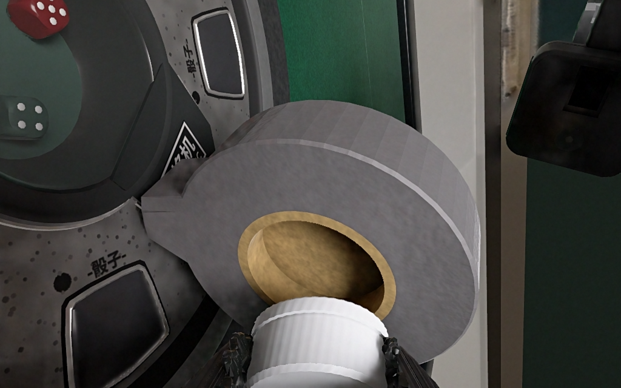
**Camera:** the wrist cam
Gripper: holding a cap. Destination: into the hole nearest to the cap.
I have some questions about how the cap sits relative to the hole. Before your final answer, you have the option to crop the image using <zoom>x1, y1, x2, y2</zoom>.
<zoom>240, 118, 510, 388</zoom>
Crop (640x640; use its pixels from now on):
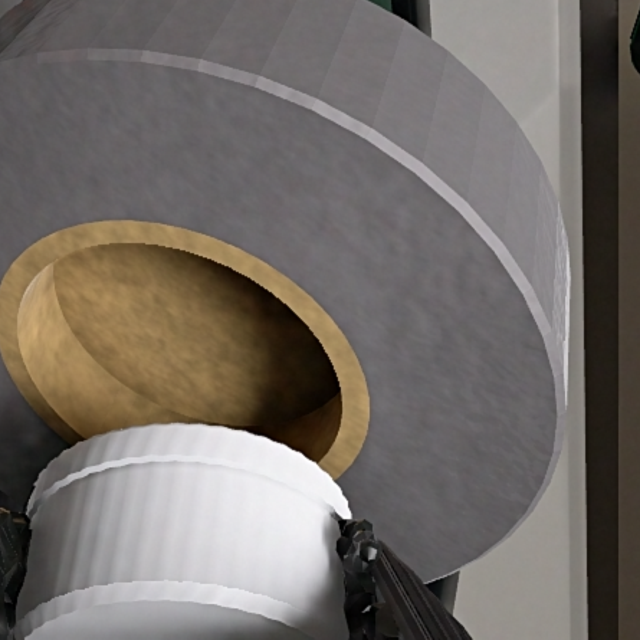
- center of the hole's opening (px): (172, 377)
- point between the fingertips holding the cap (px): (179, 574)
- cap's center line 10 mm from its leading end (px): (183, 617)
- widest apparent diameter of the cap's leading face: 320 px
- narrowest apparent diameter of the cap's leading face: 172 px
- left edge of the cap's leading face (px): (31, 487)
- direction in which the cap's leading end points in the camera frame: [0.07, -0.66, 0.75]
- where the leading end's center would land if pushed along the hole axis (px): (215, 443)
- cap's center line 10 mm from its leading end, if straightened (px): (155, 607)

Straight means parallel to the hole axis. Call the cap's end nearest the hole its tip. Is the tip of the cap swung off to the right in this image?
No.

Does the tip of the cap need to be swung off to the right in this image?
Yes.

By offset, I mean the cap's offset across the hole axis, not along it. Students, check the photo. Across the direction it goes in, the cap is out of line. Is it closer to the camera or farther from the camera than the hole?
Farther

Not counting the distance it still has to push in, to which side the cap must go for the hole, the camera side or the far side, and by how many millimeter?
To the camera side, 7.1 mm.

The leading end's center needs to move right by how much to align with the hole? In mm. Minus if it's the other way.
-6.6

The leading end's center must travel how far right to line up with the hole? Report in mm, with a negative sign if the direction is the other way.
-6.6
